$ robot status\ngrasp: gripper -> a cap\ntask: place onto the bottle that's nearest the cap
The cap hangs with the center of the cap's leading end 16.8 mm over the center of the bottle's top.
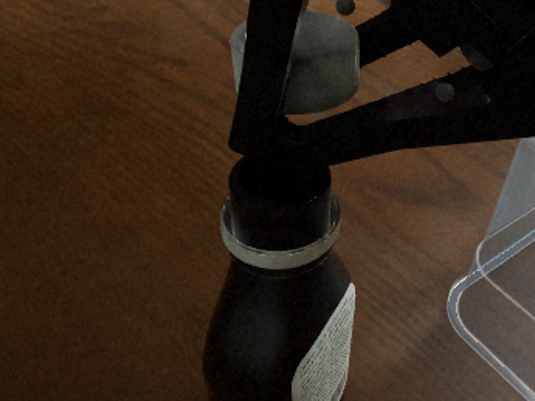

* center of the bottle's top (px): (280, 174)
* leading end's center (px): (299, 83)
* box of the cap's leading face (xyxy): [235, 56, 359, 115]
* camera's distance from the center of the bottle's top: 14.3 cm
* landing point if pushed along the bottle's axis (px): (298, 137)
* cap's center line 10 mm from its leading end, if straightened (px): (299, 47)
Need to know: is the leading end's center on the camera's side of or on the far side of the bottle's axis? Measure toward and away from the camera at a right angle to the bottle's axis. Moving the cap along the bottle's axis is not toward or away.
far side
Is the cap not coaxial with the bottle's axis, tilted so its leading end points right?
yes
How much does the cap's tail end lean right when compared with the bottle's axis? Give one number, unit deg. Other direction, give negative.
-4
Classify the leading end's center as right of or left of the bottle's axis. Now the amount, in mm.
right, 4.6 mm
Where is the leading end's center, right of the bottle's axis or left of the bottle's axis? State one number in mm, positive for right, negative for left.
4.6
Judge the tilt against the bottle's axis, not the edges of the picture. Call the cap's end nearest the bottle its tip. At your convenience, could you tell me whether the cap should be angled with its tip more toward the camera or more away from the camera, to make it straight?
Away
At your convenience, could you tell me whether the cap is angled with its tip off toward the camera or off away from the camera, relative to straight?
Toward
